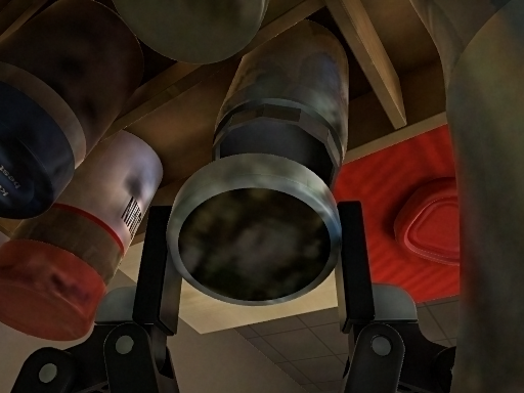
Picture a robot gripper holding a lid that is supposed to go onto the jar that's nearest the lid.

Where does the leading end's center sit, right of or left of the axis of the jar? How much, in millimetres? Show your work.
Leading end at [255, 224], jar at [273, 171]
Gap along the axis ≈ 29.2 mm
Pushed straight on, it lands at [268, 167]
Its miss has a component of 6.2 px left
Scale that way ≈ 2.66 px/mm
Offset = 6.2 / 2.66 = 2.3 mm
Answer: Left, 2.3 mm

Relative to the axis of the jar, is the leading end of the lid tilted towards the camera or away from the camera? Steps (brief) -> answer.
If it were straight, the lid would be seen about 49° from end-on
It's seen about 41° from end-on
Its back end leans 49 - 41 = 8° towards the camera, so its leading end points away from the camera
Answer: Away

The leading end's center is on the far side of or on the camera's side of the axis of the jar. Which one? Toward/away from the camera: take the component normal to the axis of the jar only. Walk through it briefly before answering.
Leading end at [255, 224], jar at [273, 171]
Gap along the axis ≈ 29.2 mm
Pushed straight on, it lands at [268, 167]
Its miss has a component of 2.8 px towards the camera
Scale that way ≈ 2.01 px/mm
Offset = 2.8 / 2.01 = 1.4 mm
Answer: Camera's side

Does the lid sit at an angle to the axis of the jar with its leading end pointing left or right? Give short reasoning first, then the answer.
Leading end at [255, 224]
10 mm back along its center line: [255, 246]
If it were straight, that would be at [250, 248]
The difference has a component of 4.3 px right
At about 3.24 px/mm, that's 4.3 / 3.24 = 1.3 mm
Its back end leans asin(1.3 / 10) = 7° that way, so its leading end points left
Answer: Left
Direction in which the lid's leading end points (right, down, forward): [0.00, -0.60, 0.80]
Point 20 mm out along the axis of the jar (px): [265, 208]
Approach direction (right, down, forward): [0.15, -0.69, 0.71]
